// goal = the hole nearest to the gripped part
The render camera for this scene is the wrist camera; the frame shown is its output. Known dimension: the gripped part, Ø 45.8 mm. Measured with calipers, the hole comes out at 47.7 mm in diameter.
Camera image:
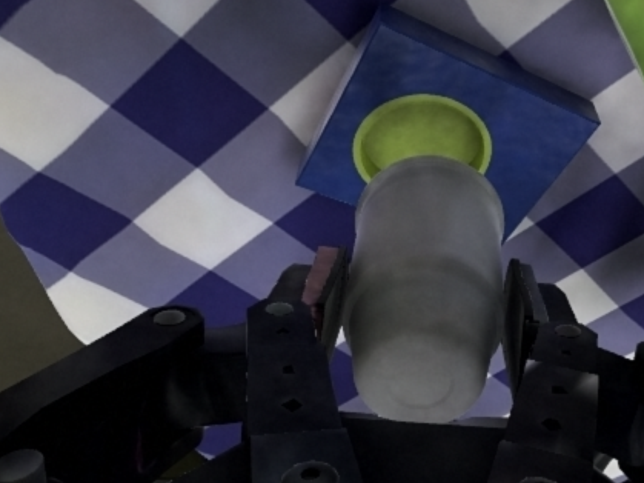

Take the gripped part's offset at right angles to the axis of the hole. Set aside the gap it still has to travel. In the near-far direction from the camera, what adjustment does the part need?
Move it farther from the camera.
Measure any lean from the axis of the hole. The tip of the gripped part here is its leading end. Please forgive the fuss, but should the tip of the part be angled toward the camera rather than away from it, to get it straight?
Yes
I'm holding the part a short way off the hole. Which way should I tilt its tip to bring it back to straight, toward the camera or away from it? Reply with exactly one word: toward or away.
toward
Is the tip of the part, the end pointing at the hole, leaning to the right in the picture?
Yes
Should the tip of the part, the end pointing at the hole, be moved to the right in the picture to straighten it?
No
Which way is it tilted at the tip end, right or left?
right
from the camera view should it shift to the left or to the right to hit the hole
to the left
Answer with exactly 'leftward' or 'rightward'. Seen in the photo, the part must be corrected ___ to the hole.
leftward
